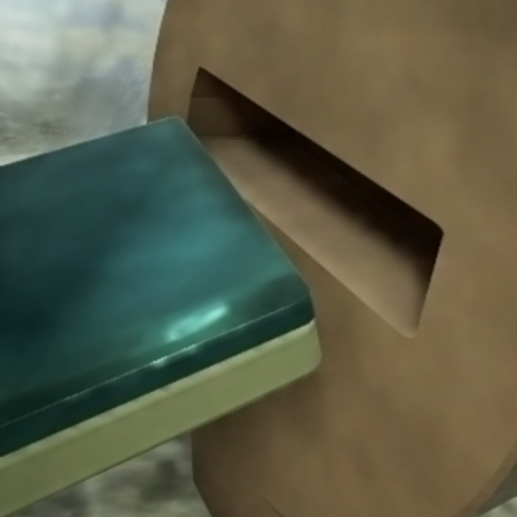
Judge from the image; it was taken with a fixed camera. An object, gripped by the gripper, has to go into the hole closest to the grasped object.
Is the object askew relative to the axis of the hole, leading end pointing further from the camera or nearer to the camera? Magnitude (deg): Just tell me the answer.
Nearer, 18°
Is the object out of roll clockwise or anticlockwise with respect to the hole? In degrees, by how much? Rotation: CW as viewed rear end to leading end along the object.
Anticlockwise, 3°
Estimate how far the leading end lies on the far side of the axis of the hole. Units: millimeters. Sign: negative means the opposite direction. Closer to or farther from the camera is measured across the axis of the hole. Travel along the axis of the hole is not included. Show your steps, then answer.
Leading end at x=238, y=212, hole at x=283, y=176
Gap along the axis ≈ 9.8 mm
Pushed straight in, it lands at x=288, y=207
Its miss has a component of 2.4 px nearer to the camera
Scale that way ≈ 3.01 px/mm
Offset = 2.4 / 3.01 = 0.8 mm
So: -0.8
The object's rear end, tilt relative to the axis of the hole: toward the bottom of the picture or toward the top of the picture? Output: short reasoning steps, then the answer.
Leading end at x=238, y=212
30 mm back along its center line: x=50, y=279
If it were straight, that would be at x=48, y=229
The difference has a component of 53.6 px toward the bottom of the picture
At about 6.8 px/mm, that's 53.6 / 6.8 = 7.9 mm
Its rear end leans asin(7.9 / 30) = 15° that way, so its leading end points toward the top of the picture
So: Down
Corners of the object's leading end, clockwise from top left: x=177, y=111, x=317, y=290, x=333, y=368, x=192, y=166
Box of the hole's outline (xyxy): [185, 73, 443, 333]
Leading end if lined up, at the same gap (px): x=234, y=179
